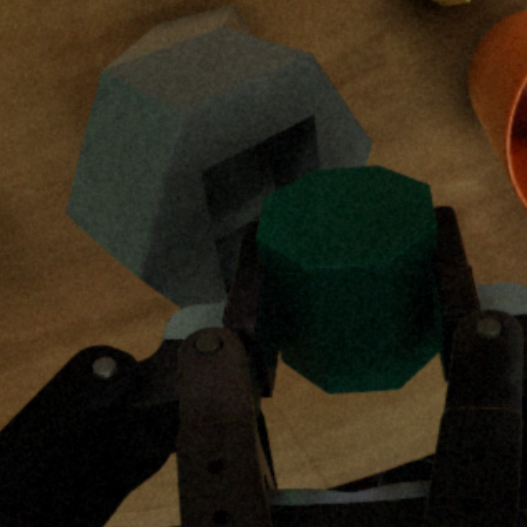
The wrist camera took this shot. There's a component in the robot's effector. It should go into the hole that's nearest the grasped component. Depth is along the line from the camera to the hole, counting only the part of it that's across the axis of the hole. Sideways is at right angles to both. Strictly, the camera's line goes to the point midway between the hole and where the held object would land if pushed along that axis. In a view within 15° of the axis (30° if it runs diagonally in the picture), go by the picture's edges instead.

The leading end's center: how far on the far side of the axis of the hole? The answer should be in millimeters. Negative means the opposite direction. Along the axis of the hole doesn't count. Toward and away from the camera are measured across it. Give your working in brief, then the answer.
Leading end at (299, 247), hole at (270, 204)
Gap along the axis ≈ 22.4 mm
Pushed straight in, it lands at (240, 215)
Its miss has a component of 21.1 px toward the camera
Scale that way ≈ 2.54 px/mm
Offset = 21.1 / 2.54 = 8.3 mm
Final answer: -8.3
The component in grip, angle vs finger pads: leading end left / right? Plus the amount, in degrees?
46° left
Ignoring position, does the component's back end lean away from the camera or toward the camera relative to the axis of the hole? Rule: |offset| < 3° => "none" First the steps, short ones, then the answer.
If it were straight, the component would be seen about 52° from end-on
It's seen about 50° from end-on
Its back end leans 52 - 50 = 2° toward the camera, so its leading end points away from the camera
Final answer: none
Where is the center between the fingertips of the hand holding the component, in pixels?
(352, 245)
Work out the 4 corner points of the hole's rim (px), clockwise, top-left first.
(200, 171), (314, 114), (326, 230), (226, 294)
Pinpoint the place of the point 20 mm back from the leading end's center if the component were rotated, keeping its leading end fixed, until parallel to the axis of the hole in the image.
(360, 280)
